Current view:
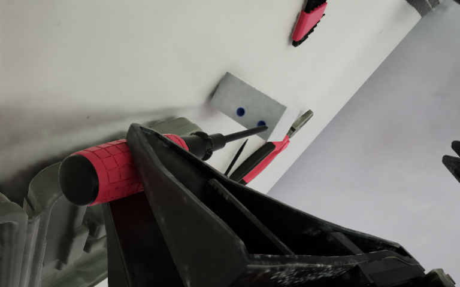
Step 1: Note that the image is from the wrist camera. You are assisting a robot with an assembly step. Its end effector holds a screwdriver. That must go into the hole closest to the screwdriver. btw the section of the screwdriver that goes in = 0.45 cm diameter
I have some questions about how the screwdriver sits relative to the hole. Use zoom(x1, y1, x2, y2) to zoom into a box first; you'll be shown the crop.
zoom(220, 80, 320, 180)
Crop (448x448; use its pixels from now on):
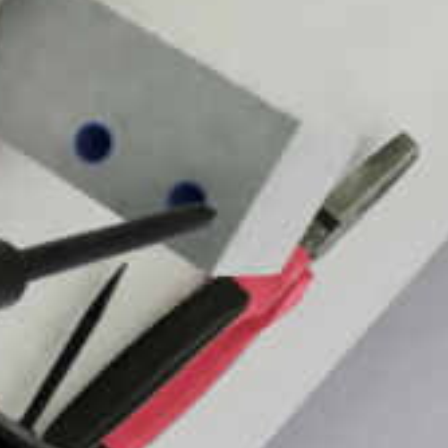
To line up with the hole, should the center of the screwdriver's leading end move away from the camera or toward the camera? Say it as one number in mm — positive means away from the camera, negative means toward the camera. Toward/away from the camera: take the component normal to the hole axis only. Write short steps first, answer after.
Leading end at (213, 212), hole at (186, 202)
Gap along the axis ≈ 4.2 mm
Pushed straight in, it lands at (220, 213)
Its miss has a component of 34.7 px toward the camera
Scale that way ≈ 5.94 px/mm
Offset = 34.7 / 5.94 = 5.8 mm
=> 5.8
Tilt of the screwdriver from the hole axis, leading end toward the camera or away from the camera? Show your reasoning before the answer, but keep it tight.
Leading end at (213, 212)
50 mm back along its center line: (61, 255)
If it were straight, that would be at (100, 203)
The difference has a component of 36.6 px away from the camera
At about 7.04 px/mm, that's 36.6 / 7.04 = 5.2 mm
Its back end leans asin(5.2 / 50) = 6° that way, so its leading end points toward the camera
=> toward
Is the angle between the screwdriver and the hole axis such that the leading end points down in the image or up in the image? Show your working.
Leading end at (213, 212)
50 mm back along its center line: (61, 255)
If it were straight, that would be at (100, 203)
The difference has a component of 55.2 px down in the image
At about 7.57 px/mm, that's 55.2 / 7.57 = 7.3 mm
Its back end leans asin(7.3 / 50) = 8° that way, so its leading end points up in the image
=> up
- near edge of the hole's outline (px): (204, 203)
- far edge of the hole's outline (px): (169, 200)
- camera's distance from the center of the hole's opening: 27.6 cm
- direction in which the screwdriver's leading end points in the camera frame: [0.49, -0.15, 0.86]
